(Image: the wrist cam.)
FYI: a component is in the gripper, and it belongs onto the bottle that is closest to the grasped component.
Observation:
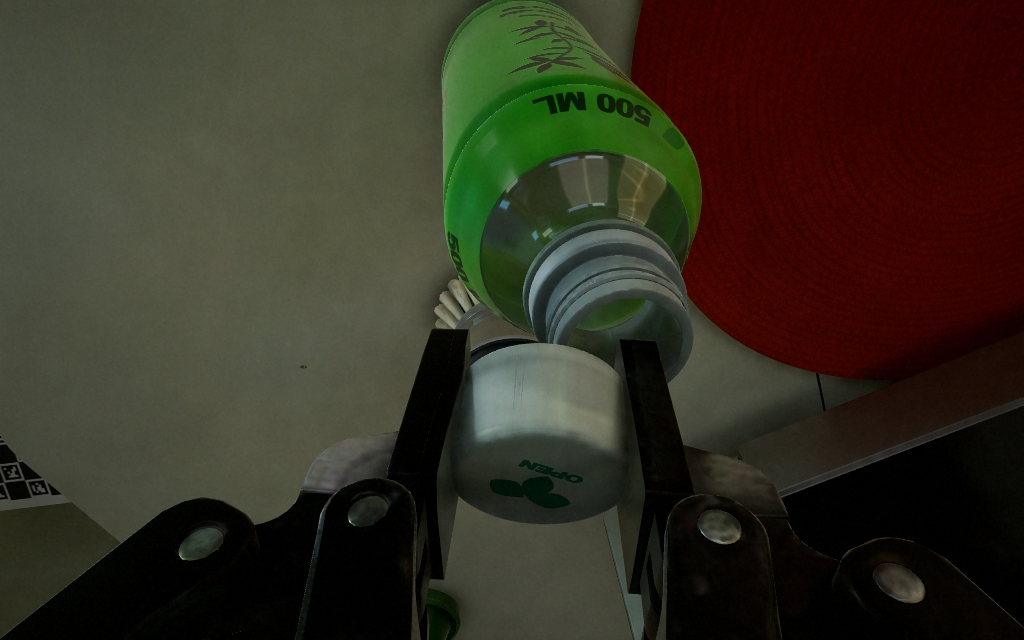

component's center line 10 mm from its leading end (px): [540, 445]
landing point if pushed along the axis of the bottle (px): [537, 375]
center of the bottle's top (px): [624, 349]
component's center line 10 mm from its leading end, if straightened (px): [549, 435]
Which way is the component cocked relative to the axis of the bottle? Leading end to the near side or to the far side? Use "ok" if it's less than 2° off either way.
near side
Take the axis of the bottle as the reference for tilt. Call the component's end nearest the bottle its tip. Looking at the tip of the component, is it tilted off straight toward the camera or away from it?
Toward
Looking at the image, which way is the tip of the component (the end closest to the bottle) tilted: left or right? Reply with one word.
right
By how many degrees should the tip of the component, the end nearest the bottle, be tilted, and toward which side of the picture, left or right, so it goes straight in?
11° to the left
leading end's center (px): [541, 396]
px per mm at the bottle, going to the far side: 4.4
